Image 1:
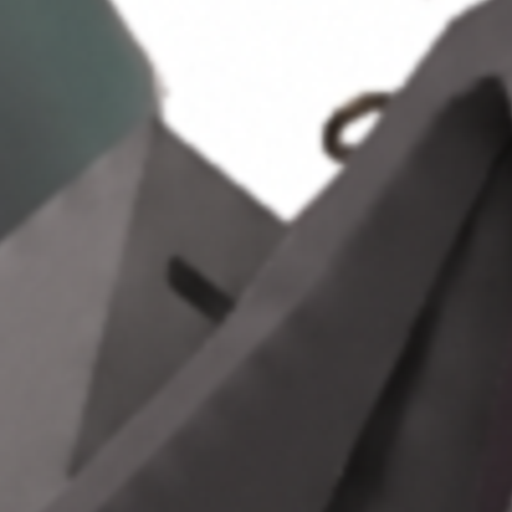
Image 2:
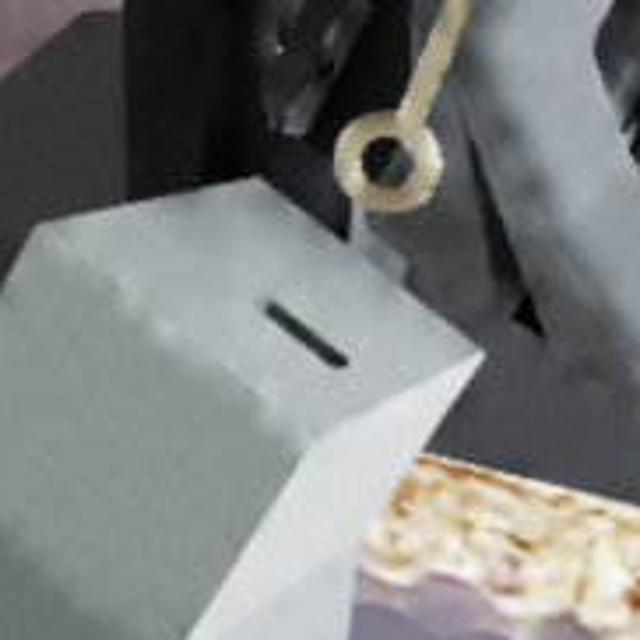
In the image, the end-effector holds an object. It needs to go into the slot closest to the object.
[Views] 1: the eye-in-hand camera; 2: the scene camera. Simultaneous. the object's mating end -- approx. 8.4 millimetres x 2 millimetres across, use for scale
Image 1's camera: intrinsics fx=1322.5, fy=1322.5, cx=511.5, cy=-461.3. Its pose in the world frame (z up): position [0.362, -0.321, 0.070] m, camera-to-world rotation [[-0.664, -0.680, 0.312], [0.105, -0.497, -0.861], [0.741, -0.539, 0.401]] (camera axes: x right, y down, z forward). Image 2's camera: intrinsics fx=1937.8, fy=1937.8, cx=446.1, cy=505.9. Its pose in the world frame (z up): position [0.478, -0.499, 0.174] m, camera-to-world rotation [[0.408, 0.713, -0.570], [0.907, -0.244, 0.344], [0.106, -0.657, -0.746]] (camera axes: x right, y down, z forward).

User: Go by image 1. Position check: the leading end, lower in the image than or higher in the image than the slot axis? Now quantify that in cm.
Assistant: higher, 0.3 cm
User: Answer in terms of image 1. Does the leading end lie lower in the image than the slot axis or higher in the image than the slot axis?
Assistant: higher
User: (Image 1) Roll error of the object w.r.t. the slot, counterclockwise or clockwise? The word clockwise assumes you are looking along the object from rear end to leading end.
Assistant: counterclockwise
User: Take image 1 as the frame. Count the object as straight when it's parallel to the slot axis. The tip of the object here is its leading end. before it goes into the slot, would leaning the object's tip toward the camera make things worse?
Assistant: yes
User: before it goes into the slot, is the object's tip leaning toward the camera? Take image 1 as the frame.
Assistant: yes
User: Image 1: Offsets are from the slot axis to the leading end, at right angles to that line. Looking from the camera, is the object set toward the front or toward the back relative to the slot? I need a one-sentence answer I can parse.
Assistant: It is set toward the back.
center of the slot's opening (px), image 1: [210, 299]
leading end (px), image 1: [328, 159]
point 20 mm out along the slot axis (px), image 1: [385, 156]
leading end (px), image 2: [365, 207]
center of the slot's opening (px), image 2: [299, 331]
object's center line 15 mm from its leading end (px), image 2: [445, 40]
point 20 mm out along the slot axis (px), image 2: [421, 133]
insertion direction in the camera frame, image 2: [-0.52, 0.75, 0.42]
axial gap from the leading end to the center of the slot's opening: 1.4 cm
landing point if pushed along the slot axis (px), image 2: [281, 345]
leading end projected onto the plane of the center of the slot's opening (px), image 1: [212, 254]
